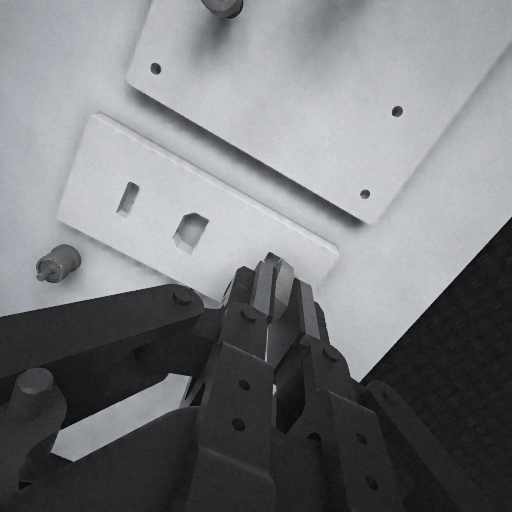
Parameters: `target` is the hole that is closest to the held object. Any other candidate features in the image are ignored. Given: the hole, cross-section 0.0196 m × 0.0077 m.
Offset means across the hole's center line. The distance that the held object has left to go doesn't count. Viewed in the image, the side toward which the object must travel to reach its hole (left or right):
Left
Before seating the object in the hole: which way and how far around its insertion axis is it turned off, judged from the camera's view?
clockwise 10°
